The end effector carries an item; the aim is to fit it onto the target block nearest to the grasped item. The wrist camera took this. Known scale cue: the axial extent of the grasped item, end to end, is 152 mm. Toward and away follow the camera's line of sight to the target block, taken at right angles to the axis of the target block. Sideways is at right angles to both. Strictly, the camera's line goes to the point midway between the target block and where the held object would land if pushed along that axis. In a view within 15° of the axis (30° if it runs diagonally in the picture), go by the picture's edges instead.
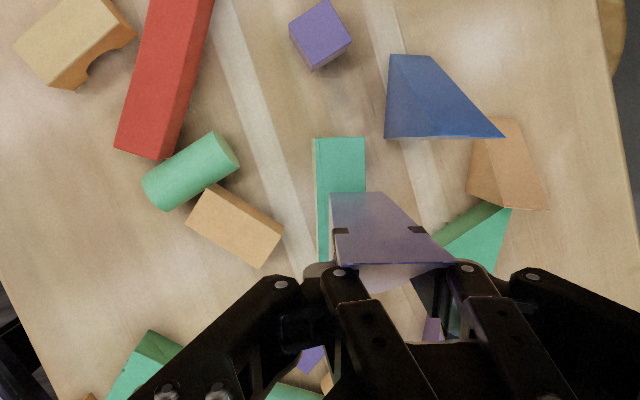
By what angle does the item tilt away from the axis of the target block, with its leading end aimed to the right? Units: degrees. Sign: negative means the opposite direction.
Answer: +1
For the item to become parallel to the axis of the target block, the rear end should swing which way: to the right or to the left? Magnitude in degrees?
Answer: 1 degree right
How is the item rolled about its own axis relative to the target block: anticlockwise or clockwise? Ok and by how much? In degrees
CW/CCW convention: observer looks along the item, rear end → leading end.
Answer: 1 degree clockwise
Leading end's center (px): (354, 243)
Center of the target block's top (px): (342, 238)
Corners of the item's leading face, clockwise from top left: (328, 191), (382, 191), (379, 292), (328, 293)
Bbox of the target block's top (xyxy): [314, 135, 367, 332]
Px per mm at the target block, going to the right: 1.3
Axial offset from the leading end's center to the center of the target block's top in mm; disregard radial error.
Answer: Hard to tell at this size: roughly 6 to 36 mm. A closer look would help.
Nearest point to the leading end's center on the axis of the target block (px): (344, 244)
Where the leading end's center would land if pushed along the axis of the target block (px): (351, 237)
